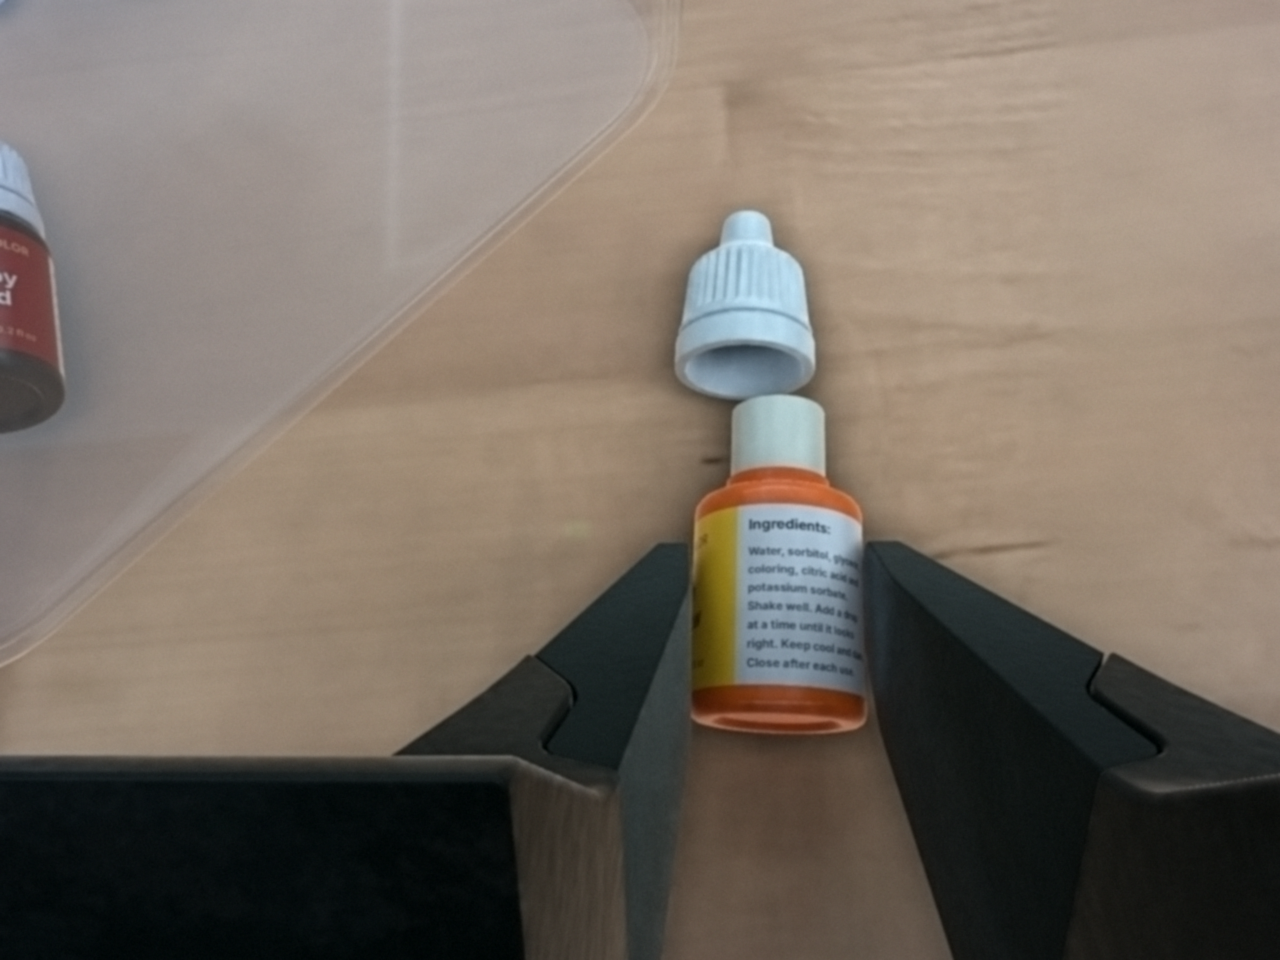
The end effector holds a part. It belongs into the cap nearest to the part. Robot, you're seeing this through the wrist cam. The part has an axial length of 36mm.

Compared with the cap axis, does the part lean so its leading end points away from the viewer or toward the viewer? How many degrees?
away, 0.9°
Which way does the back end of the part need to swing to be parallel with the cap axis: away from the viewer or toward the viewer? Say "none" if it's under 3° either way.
none
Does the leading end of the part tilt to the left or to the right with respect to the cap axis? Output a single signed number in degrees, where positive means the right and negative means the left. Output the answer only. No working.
0.0
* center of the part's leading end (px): (777, 414)
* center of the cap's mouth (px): (744, 371)
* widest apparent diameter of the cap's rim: 118 px
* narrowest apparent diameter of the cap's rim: 51 px
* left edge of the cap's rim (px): (685, 371)
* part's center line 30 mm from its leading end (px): (776, 667)
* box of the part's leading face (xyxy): [732, 395, 824, 432]
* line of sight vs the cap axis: 64.1°
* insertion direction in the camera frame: [0.05, -0.94, 0.33]
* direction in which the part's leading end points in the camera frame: [0.05, -0.94, 0.35]
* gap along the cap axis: 6.5 mm
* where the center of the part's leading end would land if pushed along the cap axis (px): (778, 365)
